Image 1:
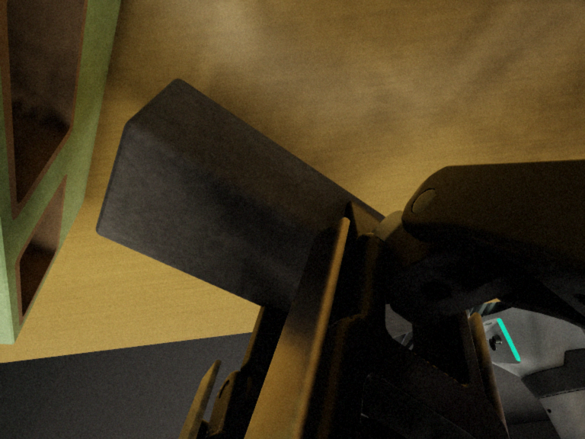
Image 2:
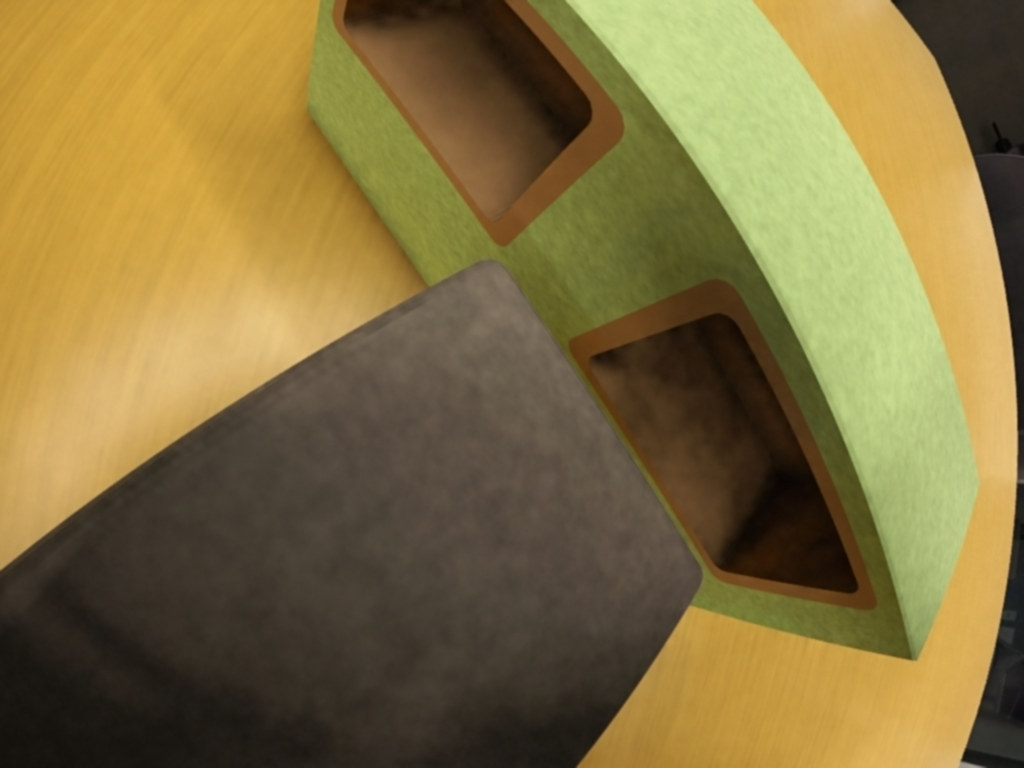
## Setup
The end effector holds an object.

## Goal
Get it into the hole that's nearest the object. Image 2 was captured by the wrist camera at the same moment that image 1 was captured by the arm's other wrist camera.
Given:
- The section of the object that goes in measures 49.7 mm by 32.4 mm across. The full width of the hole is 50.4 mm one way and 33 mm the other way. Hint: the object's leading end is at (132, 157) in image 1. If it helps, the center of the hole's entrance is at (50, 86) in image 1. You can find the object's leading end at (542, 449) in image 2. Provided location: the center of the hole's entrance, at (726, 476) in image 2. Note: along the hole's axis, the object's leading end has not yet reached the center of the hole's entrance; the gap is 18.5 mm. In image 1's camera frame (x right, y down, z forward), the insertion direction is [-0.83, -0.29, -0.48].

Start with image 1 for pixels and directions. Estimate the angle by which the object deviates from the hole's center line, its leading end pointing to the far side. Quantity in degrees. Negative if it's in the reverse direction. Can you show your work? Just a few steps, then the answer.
If it were straight, the object would be seen about 88° from end-on
It's seen about 80° from end-on
Its back end leans 88 - 80 = 8° to the near side, so its leading end points to the far side
=> 8
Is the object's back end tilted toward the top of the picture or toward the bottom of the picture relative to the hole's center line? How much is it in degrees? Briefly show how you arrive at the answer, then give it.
Leading end at (132, 157)
50 mm back along its center line: (266, 229)
If it were straight, that would be at (269, 207)
The difference has a component of 20.3 px toward the bottom of the picture
At about 2.6 px/mm, that's 20.3 / 2.6 = 7.8 mm
Its back end leans asin(7.8 / 50) = 9° that way, so its leading end points toward the top of the picture
=> 9 deg down
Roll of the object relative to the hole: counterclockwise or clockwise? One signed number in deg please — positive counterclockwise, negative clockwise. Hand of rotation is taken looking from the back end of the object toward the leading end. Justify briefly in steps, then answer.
Across its leading end, its midline runs from (103, 188) to (154, 132)
Matched to the hole, that would run from (103, 188) to (154, 132)
So it's rolled about 0°
=> 0
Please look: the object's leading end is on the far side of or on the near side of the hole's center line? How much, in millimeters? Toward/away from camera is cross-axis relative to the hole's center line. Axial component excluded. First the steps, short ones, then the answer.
Image 1: leading end at (132, 157), hole at (50, 86)
Image 2: leading end at (542, 449), hole at (726, 476)
Let g be the gap along the axis, d the offset away from image 1's camera, and s the offset downward in image 1
s ≈ 9.5 mm
In image 1 it looks 22.7 mm out along the axis: 0.97 g + 0.25 d - 0.01 s = 22.7
In image 2 it looks -21.7 mm across the axis (right is positive): -0.97 d - 0.23 s = -21.7
Solving: g = 18.3 mm, d = 20.1 mm
=> 20.1 mm to the far side
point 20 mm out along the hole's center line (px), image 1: (146, 126)
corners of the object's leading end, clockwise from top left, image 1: (122, 121), (176, 73), (137, 177), (90, 234)
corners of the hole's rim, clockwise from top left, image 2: (583, 358), (729, 307), (861, 595), (717, 570)
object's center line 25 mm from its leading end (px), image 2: (412, 572)
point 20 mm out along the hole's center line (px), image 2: (646, 571)
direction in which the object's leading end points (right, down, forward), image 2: [0.63, -0.51, 0.59]
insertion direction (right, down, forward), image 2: [0.72, -0.57, 0.40]
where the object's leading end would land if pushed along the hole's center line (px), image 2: (625, 375)
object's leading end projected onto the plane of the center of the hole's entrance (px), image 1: (60, 131)
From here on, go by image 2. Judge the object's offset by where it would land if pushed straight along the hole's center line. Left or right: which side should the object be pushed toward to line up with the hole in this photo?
right
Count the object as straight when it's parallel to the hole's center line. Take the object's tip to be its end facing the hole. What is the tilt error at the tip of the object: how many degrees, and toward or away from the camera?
12° away from the camera
